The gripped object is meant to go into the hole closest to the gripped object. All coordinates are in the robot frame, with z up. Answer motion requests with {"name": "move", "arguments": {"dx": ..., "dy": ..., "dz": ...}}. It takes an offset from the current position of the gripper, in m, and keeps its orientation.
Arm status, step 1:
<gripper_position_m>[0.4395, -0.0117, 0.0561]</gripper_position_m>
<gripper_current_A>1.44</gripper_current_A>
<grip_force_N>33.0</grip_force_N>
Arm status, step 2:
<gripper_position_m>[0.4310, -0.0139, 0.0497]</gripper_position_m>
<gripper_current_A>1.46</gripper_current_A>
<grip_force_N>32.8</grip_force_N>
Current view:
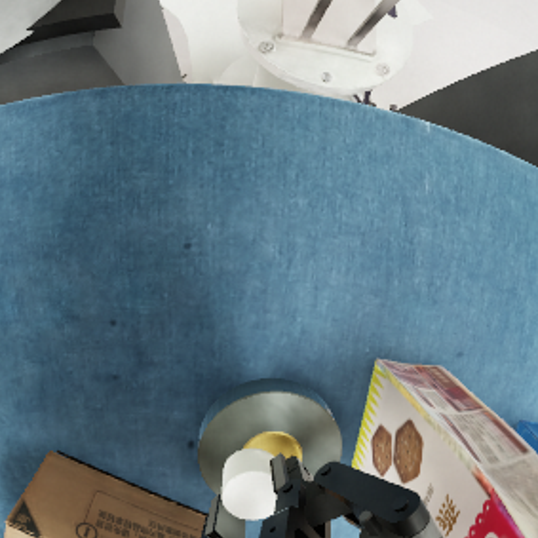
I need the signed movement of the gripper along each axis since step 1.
[-0.0085, -0.0022, -0.0064]
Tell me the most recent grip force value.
32.8 N
